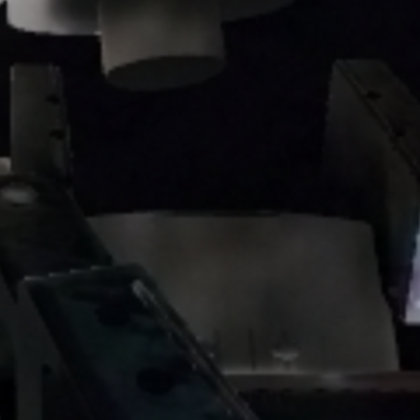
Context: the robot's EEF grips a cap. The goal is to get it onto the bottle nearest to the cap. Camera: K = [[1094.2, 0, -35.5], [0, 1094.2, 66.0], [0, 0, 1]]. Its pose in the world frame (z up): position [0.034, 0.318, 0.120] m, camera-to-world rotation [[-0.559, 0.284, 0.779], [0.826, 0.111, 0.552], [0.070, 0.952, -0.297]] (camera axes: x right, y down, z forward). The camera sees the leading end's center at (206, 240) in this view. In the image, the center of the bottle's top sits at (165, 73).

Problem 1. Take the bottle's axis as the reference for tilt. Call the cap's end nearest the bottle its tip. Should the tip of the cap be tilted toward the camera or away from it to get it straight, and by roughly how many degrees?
Toward the camera, 9°

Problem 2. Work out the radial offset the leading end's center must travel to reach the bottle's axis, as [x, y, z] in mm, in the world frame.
[1.8, -1.9, 0.0]

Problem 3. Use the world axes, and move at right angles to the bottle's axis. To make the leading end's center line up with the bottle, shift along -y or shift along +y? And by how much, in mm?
-y, 2 mm

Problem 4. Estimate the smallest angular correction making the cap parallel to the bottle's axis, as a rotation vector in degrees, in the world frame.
[-9, 3, 0]

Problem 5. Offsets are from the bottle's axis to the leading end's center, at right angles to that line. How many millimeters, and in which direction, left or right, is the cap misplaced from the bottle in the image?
3 mm, right

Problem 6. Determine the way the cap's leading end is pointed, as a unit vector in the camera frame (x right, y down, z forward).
[0.02, -0.91, 0.42]

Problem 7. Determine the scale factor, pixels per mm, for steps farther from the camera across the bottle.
1.8

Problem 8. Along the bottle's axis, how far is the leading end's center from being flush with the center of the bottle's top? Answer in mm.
25 mm

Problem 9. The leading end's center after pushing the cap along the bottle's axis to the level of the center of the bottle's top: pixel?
(183, 71)
